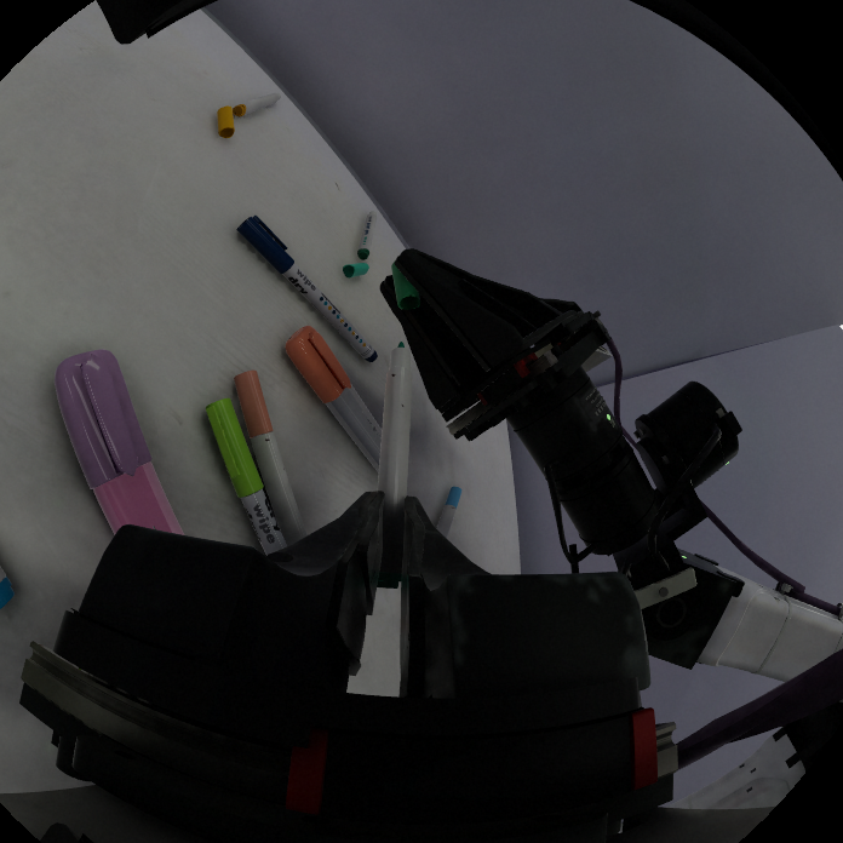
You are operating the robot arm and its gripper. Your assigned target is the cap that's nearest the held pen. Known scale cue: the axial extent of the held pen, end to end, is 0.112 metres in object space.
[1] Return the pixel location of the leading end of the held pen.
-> [401, 342]
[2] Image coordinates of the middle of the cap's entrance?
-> [409, 302]
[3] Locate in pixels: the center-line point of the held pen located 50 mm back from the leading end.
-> [395, 437]
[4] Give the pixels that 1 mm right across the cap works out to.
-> 1.9
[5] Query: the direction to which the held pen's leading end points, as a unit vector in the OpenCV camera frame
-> [0.06, -0.93, 0.37]
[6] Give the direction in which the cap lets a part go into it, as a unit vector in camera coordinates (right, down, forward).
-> [-0.11, -0.92, 0.37]
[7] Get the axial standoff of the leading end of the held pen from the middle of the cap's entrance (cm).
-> 2.3 cm
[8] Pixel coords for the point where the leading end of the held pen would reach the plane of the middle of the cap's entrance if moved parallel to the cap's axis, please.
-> [395, 307]
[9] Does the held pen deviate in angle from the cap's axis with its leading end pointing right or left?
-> right
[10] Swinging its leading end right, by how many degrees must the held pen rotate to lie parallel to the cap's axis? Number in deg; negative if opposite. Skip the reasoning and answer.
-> -10
